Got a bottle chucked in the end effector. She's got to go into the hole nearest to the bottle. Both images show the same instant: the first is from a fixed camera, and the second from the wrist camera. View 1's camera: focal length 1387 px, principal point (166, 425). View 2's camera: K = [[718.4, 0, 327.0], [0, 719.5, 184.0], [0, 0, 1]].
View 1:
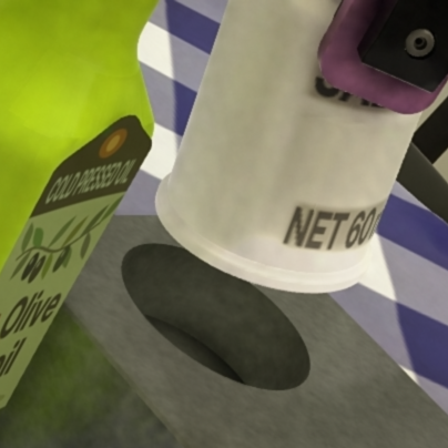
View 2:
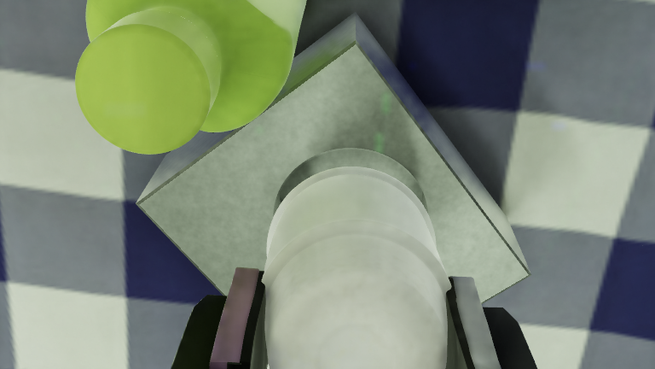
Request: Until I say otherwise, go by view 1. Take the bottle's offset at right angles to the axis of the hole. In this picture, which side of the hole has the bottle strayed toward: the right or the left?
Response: It has strayed toward the left.
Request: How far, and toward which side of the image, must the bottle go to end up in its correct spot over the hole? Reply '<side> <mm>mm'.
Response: right 2.1mm
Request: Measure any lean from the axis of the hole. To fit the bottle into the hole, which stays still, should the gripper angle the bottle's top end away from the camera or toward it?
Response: Angle the top end 5 degrees away from the camera.
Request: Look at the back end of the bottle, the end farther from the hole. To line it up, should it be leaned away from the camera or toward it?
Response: Away
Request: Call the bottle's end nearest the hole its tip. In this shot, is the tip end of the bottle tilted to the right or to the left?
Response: It's tilted to the right.
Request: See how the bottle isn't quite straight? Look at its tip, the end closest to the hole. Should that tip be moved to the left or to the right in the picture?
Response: Left
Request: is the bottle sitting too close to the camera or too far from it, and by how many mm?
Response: too close to the camera, 0.8 mm
